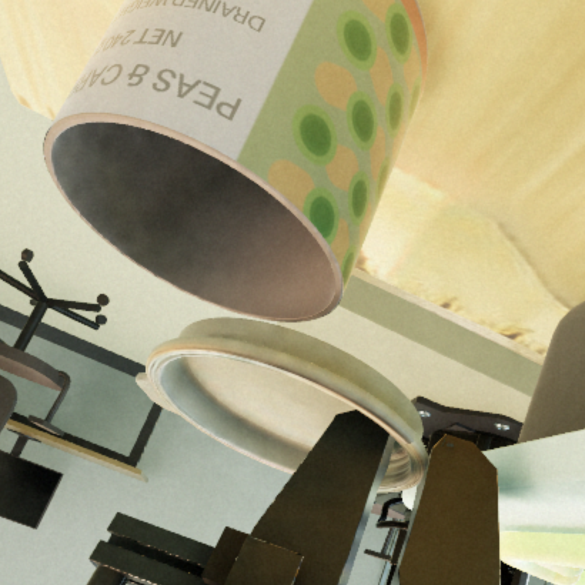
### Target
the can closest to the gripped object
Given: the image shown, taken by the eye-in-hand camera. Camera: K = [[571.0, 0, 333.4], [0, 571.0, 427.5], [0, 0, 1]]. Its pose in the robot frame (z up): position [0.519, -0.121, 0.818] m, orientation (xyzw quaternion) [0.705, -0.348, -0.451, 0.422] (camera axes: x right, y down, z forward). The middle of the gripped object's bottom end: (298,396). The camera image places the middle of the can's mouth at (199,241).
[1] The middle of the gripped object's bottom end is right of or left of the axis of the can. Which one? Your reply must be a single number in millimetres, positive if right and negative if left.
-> 32.3

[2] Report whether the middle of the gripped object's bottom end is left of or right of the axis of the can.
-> right

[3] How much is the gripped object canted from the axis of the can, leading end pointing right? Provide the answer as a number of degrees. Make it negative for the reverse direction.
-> 2

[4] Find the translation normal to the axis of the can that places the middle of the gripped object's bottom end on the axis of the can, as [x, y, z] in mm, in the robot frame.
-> [8.4, 33.2, 0.0]

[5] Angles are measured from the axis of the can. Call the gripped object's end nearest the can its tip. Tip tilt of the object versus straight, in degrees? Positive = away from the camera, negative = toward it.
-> +7°

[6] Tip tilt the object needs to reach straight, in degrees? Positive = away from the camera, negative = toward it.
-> -7°

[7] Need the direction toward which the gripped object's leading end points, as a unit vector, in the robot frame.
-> [-0.11, -0.04, -0.99]

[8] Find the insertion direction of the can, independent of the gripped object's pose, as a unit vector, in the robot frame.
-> [0.00, 0.00, -1.00]

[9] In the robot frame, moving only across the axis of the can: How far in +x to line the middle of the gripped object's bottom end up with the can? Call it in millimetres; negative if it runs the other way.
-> 8.4

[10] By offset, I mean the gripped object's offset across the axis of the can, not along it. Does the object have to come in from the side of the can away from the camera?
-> Yes

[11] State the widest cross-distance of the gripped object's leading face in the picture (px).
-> 263 px

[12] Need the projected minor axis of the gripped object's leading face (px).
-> 101 px

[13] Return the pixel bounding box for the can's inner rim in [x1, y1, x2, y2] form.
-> [51, 123, 333, 319]

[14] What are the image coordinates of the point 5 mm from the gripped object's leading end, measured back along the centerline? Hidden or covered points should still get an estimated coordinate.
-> (290,415)

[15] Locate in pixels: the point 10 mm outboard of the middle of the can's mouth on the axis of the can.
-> (179,283)

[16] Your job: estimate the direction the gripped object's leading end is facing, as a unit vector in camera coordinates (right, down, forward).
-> [0.33, -0.87, 0.35]

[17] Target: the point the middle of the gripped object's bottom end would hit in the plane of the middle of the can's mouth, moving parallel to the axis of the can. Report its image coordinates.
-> (326,326)
